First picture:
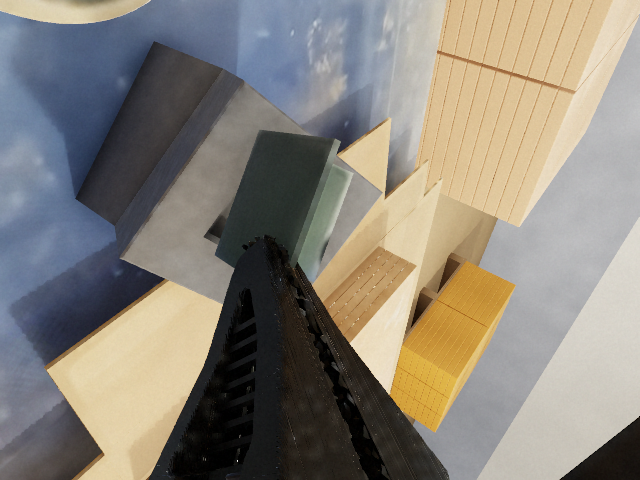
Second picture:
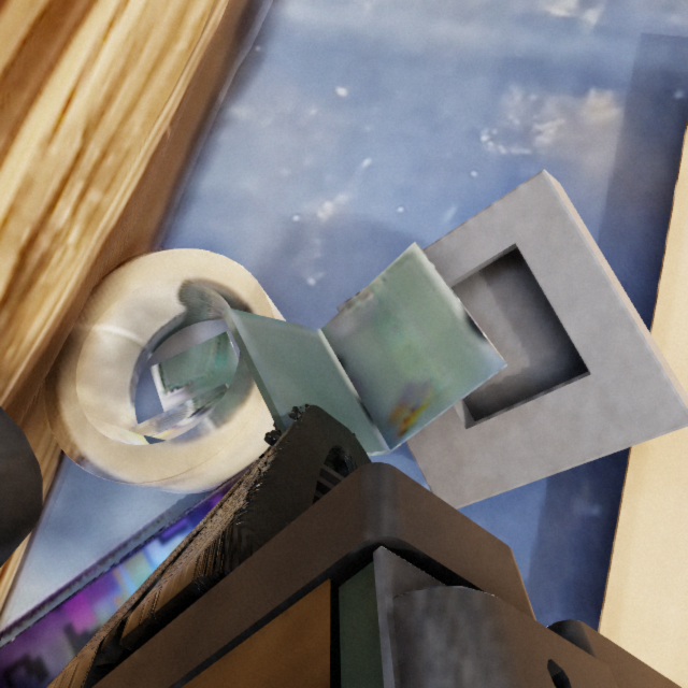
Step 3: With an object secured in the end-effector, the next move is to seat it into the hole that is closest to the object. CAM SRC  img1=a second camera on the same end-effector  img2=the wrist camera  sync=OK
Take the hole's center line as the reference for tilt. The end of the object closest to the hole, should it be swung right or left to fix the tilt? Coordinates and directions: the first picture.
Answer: It should be swung right.
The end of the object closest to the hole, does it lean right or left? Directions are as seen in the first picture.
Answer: It leans left.
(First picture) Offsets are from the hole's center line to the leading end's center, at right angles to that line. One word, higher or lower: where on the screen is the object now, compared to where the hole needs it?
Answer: higher
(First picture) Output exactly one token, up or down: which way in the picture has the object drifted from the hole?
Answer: up
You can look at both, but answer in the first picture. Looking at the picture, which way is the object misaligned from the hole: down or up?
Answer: Up
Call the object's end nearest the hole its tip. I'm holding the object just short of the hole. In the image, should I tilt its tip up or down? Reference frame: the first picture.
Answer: Up
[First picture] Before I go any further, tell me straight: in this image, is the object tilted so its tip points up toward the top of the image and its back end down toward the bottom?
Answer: No
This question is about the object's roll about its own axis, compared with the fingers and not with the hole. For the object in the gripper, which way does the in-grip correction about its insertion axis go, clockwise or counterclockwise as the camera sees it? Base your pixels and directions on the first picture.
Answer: counterclockwise
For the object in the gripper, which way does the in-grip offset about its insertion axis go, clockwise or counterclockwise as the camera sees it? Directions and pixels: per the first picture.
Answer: clockwise
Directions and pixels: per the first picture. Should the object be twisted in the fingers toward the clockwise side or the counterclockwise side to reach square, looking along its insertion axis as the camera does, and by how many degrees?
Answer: the counterclockwise side, 2 degrees
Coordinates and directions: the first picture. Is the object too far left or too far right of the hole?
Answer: left
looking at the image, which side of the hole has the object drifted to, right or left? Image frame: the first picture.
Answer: left
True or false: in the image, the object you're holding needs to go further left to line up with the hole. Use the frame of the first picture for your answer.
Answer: False
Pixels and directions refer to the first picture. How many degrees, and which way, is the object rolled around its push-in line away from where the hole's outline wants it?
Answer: 11° counterclockwise.
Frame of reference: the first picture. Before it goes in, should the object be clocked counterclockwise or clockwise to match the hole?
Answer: clockwise
